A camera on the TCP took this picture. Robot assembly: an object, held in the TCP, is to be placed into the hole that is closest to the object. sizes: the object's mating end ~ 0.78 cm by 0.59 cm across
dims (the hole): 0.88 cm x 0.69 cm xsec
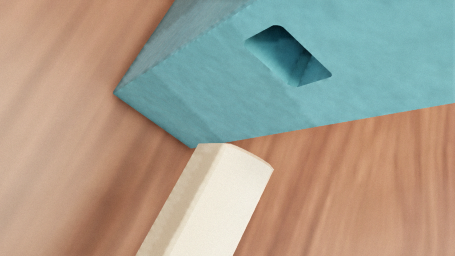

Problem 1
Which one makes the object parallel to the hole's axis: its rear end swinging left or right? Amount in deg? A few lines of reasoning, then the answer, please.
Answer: Leading end at (239, 149)
10 mm back along its center line: (200, 228)
If it were straight, that would be at (201, 228)
The difference has a component of 0.3 px left
At about 9.4 px/mm, that's 0.3 / 9.4 = 0.0 mm
Its rear end leans asin(0.0 / 10) = 0° that way
Final answer: 0°
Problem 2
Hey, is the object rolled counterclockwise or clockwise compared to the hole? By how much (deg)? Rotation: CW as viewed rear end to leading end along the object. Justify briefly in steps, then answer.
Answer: Across its leading end, its midline runs from (217, 131) to (260, 166)
Matched to the hole, that would run from (215, 132) to (262, 166)
So it's rolled about 6° clockwise
Final answer: Clockwise, 6°
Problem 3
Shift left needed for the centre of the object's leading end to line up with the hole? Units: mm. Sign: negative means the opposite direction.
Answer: -0.2
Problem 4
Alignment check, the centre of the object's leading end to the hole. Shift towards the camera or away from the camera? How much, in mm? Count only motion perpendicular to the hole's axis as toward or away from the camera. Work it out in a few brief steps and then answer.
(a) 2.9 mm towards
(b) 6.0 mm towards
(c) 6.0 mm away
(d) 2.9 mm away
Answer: Leading end at (239, 149), hole at (285, 58)
Gap along the axis ≈ 9.9 mm
Pushed straight in, it lands at (272, 83)
Its miss has a component of 27.9 px away from the camera
Scale that way ≈ 4.65 px/mm
Offset = 27.9 / 4.65 = 6.0 mm
Final answer: b
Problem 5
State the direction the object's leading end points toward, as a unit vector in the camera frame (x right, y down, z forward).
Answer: [0.43, -0.82, 0.37]
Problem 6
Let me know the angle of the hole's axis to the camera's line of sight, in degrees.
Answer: 55°
